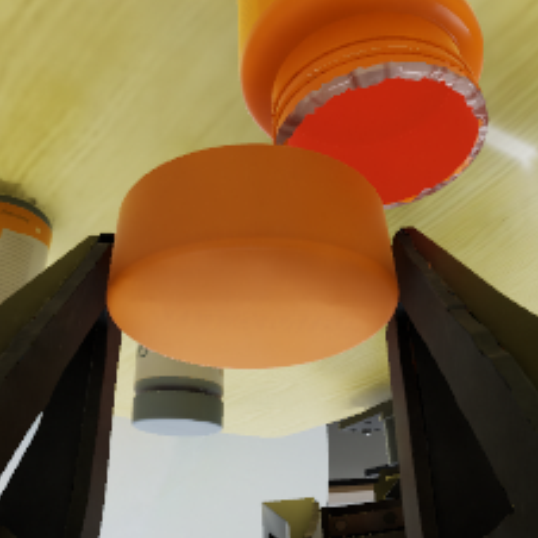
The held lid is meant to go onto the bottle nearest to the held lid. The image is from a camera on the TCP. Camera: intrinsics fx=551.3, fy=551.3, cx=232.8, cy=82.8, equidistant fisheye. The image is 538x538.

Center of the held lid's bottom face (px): [251, 233]
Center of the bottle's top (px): [385, 149]
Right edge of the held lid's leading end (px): [384, 216]
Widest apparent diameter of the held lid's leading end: 266 px
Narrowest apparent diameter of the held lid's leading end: 153 px
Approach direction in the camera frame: [-0.01, -0.67, 0.74]
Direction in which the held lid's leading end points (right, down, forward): [0.01, -0.64, 0.77]
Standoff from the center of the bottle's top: 7.3 mm
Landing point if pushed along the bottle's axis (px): [250, 202]

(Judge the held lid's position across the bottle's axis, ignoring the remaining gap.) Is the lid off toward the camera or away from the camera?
away from the camera

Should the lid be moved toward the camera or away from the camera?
toward the camera

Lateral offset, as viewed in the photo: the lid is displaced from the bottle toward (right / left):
Left

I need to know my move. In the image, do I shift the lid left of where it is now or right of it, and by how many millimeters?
Right of it, 26.5 mm

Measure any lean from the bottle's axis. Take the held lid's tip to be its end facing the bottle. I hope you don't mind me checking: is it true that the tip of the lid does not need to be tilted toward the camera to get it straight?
No

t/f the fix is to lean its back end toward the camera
false

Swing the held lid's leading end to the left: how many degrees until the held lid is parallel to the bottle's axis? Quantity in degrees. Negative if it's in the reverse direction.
0
